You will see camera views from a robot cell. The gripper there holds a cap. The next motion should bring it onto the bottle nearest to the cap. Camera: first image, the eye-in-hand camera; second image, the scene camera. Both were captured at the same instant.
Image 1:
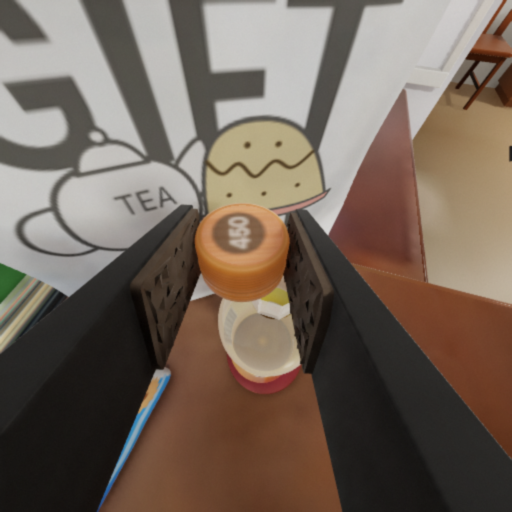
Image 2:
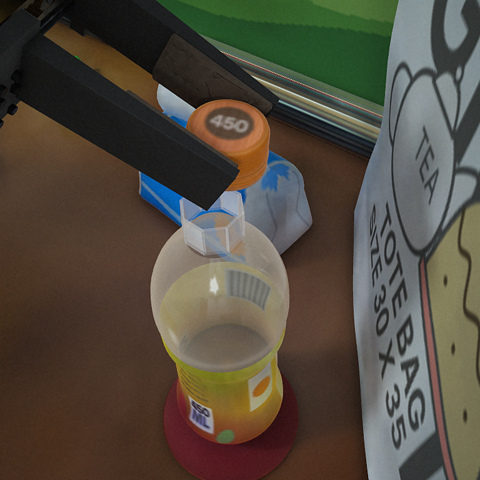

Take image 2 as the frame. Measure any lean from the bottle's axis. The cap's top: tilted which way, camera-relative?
Toward the camera.

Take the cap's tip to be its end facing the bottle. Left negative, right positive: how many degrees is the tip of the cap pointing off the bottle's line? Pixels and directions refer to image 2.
-5°

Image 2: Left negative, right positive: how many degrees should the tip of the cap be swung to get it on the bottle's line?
5°

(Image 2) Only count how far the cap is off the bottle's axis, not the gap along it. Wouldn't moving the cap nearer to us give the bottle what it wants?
Yes

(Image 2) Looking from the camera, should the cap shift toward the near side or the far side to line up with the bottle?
Near side

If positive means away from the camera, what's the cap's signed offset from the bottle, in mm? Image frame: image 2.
+13.0 mm

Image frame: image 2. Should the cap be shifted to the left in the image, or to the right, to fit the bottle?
It should be shifted to the left.

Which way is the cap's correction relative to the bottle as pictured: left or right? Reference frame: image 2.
Left

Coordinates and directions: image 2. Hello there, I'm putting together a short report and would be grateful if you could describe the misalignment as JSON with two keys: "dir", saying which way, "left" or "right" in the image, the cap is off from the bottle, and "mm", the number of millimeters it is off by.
{"dir": "right", "mm": 7.2}
